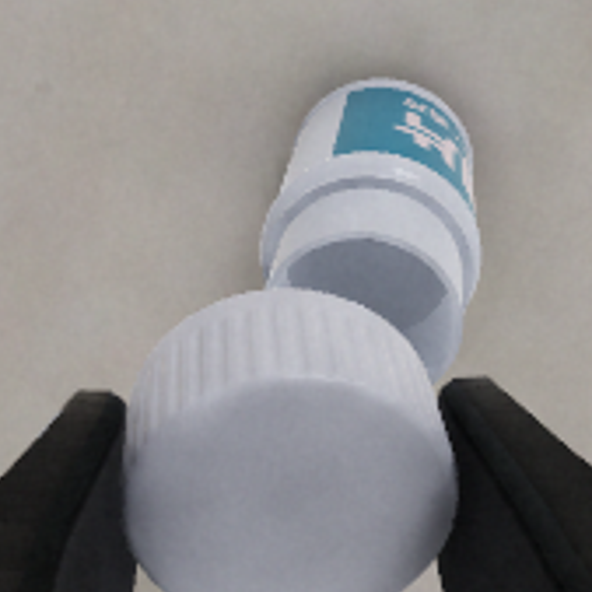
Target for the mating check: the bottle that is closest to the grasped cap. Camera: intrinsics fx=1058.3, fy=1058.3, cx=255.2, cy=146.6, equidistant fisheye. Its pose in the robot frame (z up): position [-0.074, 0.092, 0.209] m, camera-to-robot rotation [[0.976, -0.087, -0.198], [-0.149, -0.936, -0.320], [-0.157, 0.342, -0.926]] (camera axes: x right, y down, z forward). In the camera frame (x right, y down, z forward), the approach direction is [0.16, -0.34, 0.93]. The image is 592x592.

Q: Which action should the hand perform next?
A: Tilt the grasped cap's back end 11° left and 2° away from the camera, pivoting on its leading end. Shift the grasped cap 8 mm right and 7 mm away from the camera. Then guide it straight on.

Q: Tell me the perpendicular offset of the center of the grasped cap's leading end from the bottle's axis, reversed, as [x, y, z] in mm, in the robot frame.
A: [5.9, -8.5, 0.0]

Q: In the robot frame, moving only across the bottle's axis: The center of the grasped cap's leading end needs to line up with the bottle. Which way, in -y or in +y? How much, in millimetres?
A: 9 mm -y

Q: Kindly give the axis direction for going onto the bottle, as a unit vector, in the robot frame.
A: [0.00, 0.00, -1.00]

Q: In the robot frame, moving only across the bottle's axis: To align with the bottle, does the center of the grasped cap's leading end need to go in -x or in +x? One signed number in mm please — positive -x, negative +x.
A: -6
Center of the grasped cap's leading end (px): (280, 420)
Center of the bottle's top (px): (361, 324)
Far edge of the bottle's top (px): (344, 407)
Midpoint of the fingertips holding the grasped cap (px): (282, 453)
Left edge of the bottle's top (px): (259, 305)
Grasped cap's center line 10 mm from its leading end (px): (286, 472)
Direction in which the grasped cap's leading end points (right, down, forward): [-0.05, -0.34, 0.94]
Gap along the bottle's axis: 37 mm
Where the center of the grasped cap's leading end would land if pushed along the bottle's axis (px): (314, 276)
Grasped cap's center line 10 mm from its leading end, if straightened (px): (267, 472)
